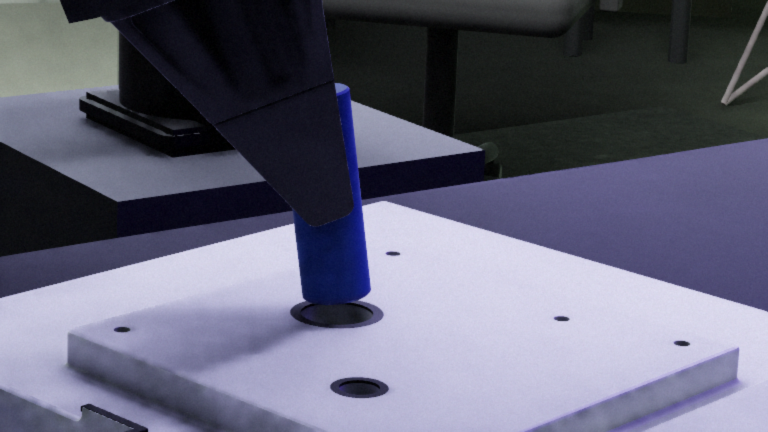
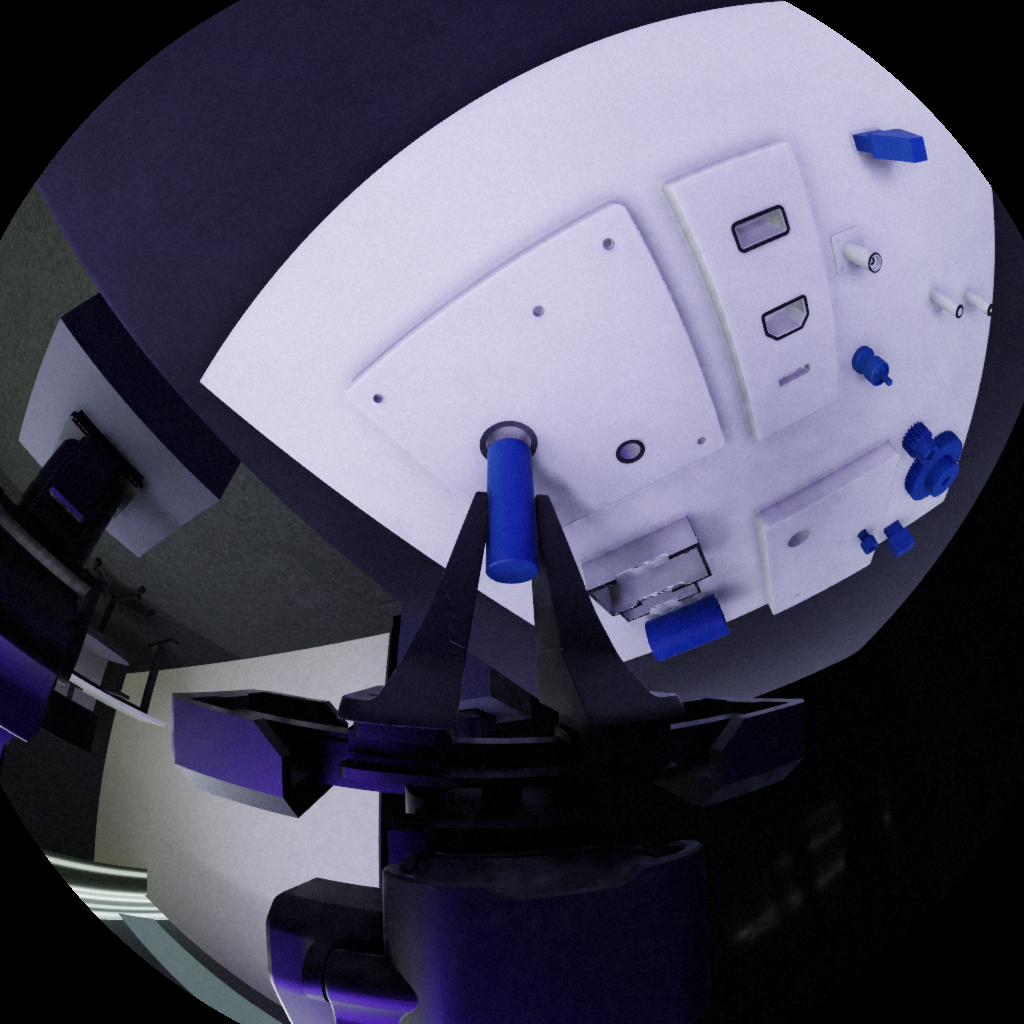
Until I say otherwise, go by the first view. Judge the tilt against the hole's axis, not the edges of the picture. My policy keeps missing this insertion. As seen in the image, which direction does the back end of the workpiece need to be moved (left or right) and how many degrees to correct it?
Right, 7.9 degrees
